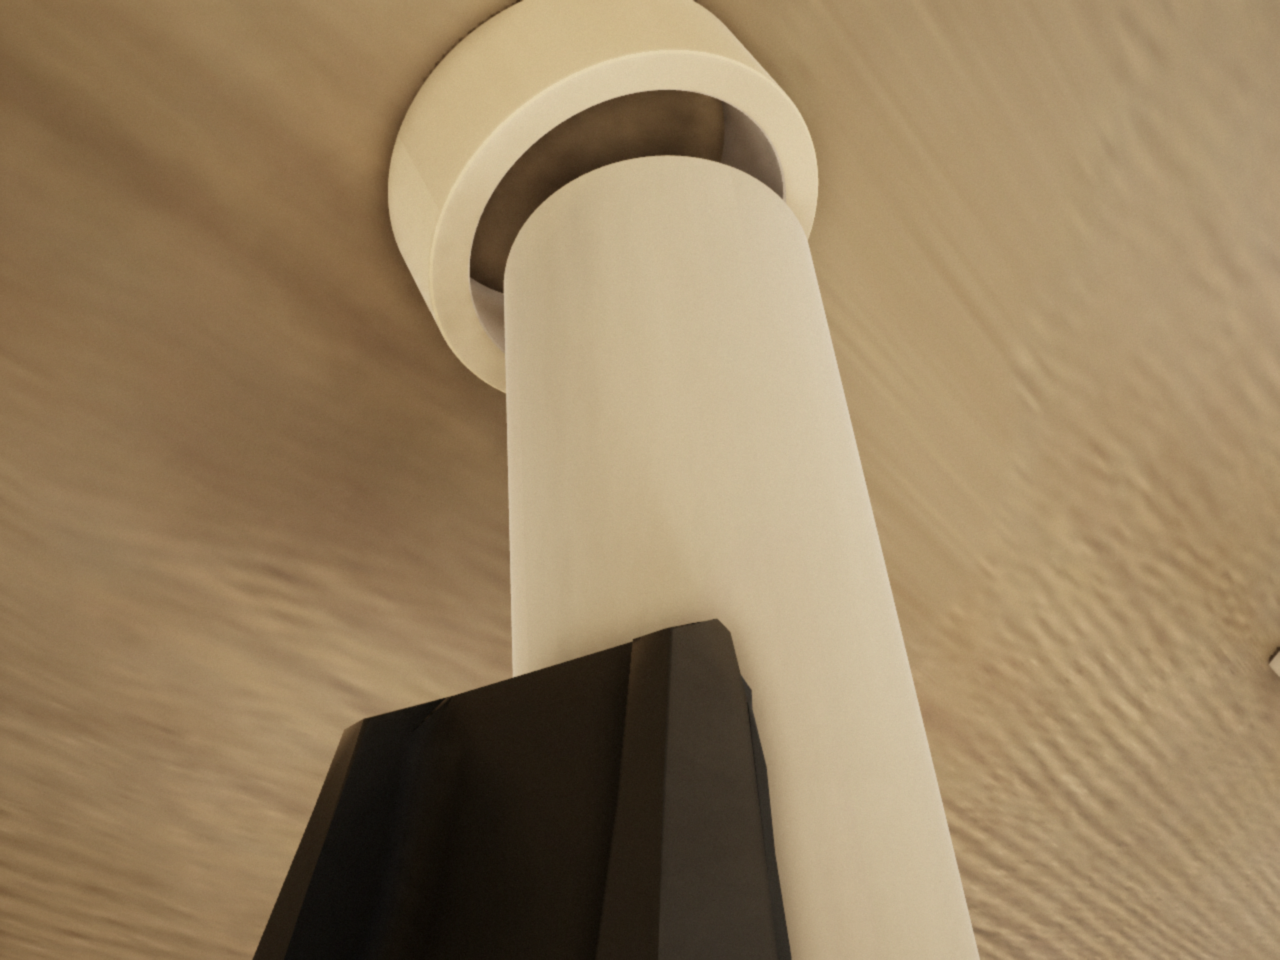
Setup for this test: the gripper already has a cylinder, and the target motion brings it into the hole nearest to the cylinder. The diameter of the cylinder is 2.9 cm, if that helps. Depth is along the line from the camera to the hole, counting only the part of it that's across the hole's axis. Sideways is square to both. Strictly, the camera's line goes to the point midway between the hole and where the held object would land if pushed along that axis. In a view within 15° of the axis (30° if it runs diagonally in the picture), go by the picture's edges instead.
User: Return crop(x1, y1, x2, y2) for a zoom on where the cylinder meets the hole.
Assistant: crop(330, 0, 1120, 790)
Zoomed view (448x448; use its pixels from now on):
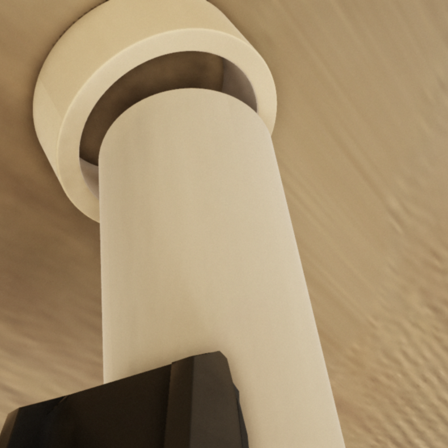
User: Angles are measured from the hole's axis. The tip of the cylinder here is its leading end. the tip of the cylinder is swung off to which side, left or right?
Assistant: right
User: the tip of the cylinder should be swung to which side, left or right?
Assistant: left
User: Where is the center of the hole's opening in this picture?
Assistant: [171, 139]
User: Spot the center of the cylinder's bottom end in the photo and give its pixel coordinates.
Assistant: [186, 160]
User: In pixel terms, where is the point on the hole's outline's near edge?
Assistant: [126, 73]
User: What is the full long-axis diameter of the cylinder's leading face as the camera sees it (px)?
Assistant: 175 px
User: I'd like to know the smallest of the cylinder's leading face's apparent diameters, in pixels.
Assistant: 135 px
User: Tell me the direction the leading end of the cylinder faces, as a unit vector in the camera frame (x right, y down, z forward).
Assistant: [-0.07, -0.72, 0.69]
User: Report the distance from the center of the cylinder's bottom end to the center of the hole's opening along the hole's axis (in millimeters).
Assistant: 6.5 mm
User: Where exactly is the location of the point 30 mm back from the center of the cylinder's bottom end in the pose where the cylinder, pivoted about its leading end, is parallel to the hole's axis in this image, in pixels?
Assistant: [266, 279]
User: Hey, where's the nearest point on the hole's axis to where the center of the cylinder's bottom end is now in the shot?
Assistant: [185, 160]
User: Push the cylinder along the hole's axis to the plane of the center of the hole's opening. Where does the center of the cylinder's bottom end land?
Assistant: [171, 138]
